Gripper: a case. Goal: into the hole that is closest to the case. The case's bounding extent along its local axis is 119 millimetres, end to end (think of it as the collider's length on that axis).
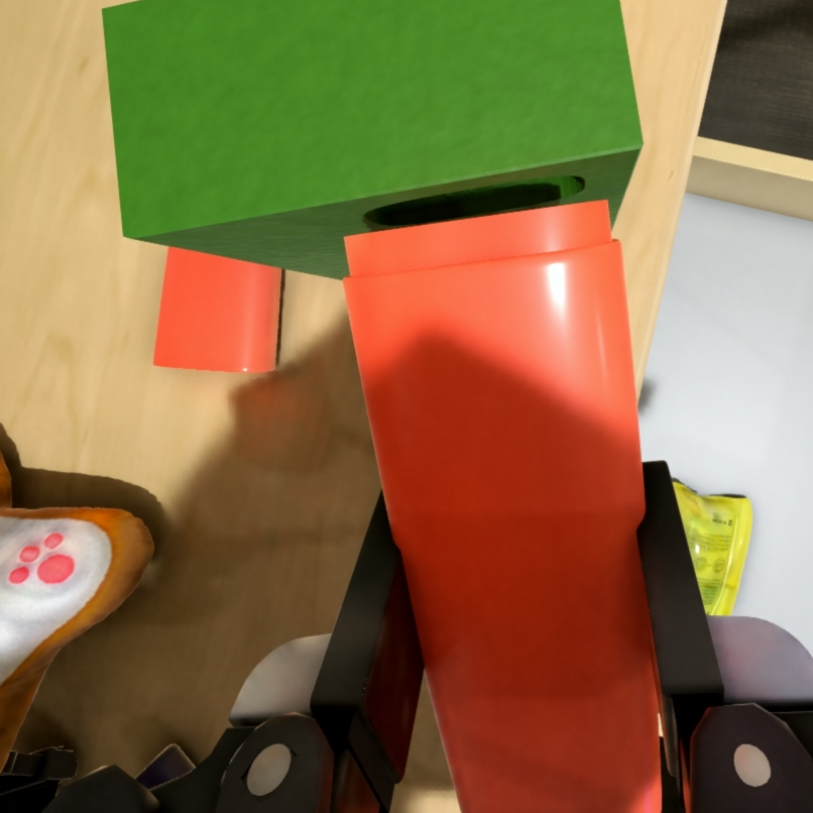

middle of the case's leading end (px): [475, 218]
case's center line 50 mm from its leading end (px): [519, 516]
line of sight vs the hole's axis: 76 deg
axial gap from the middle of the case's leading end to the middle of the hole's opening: 8.3 mm
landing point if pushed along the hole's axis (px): [468, 165]

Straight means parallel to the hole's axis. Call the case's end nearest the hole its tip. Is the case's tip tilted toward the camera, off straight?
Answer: Yes.

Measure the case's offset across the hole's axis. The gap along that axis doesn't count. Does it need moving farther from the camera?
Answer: Yes.
